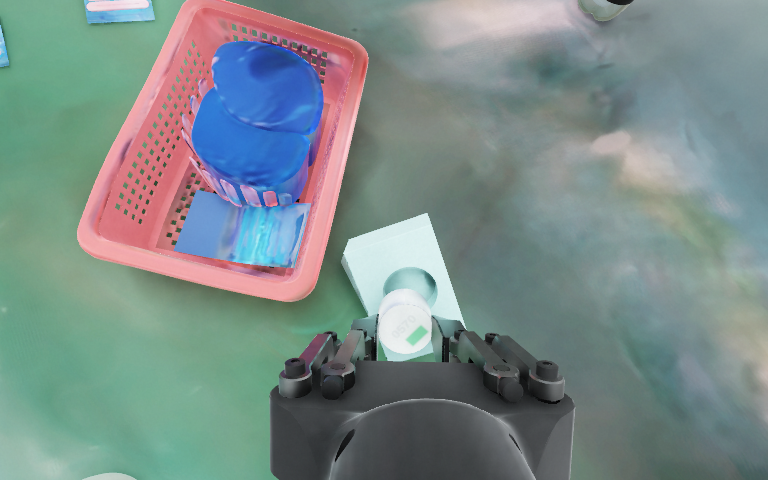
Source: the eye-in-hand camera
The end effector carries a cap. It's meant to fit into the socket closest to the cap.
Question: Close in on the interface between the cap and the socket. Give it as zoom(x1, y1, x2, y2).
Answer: zoom(320, 230, 480, 390)
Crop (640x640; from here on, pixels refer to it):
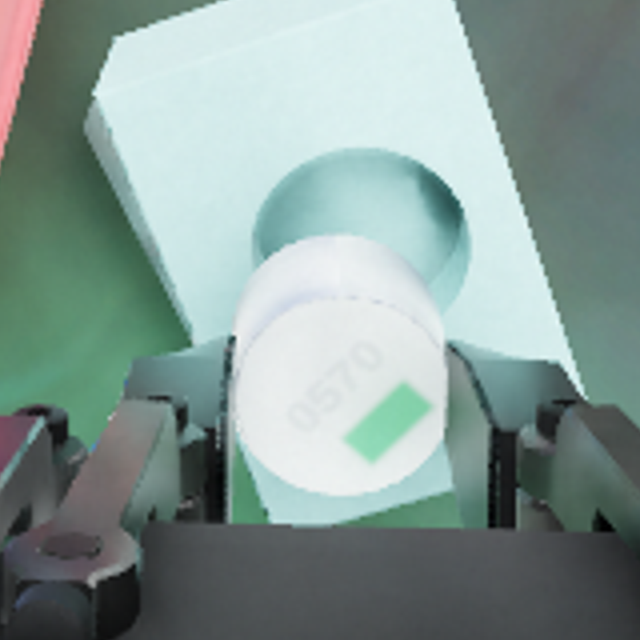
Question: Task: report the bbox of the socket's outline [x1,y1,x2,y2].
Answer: [251, 147, 470, 348]
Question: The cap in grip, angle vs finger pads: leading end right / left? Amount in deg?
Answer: right, 1 degree
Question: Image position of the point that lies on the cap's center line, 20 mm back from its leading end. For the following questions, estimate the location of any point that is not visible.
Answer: (340, 391)
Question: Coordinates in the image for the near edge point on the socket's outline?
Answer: (353, 147)
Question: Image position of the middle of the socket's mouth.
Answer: (360, 250)
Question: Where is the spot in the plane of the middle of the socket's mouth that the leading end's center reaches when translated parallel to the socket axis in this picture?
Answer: (334, 309)
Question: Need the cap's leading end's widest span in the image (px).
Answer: 208 px
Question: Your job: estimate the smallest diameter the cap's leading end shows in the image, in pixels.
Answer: 191 px
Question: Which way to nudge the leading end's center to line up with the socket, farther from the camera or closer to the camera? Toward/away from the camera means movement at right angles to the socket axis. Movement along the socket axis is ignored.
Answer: closer
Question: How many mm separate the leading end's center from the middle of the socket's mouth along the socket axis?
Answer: 6.9 mm
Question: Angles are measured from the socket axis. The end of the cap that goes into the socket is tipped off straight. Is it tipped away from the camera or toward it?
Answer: away
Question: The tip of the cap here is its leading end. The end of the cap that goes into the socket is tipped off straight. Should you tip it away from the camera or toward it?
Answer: toward
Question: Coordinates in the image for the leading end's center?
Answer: (336, 330)
